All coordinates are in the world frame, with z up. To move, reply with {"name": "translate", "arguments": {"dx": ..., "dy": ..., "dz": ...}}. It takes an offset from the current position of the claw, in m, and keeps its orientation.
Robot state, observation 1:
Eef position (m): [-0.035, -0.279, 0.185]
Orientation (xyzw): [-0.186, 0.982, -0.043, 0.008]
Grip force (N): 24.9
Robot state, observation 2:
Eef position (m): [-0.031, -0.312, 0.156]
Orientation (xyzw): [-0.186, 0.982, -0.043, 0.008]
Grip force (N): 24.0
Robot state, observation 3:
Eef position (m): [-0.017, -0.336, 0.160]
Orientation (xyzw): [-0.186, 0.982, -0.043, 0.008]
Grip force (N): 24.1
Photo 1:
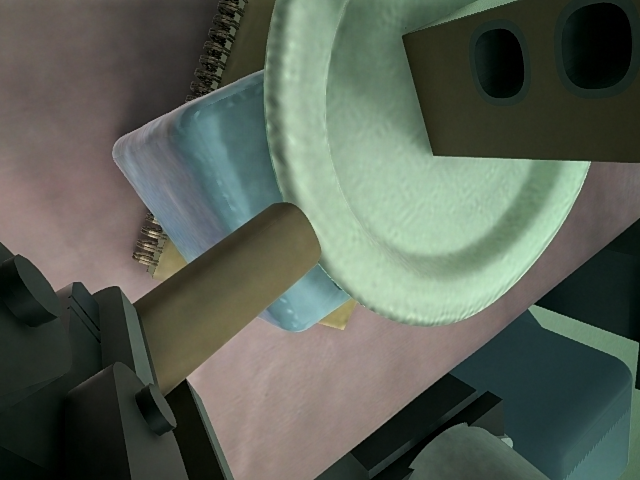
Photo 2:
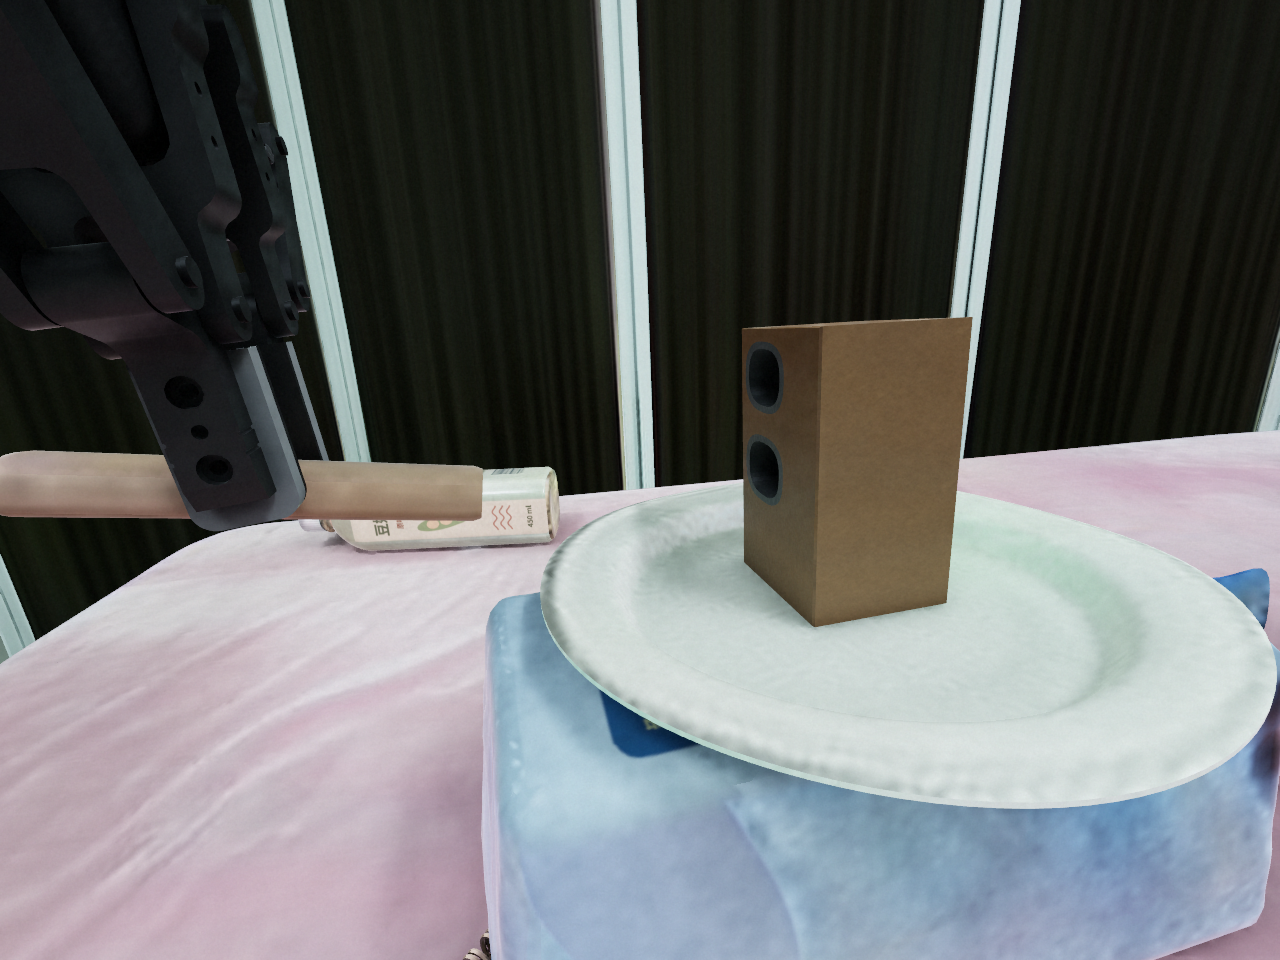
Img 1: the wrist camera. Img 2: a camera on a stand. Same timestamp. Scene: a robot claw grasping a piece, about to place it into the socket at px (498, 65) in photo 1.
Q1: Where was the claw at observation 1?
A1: [-0.035, -0.279, 0.185]
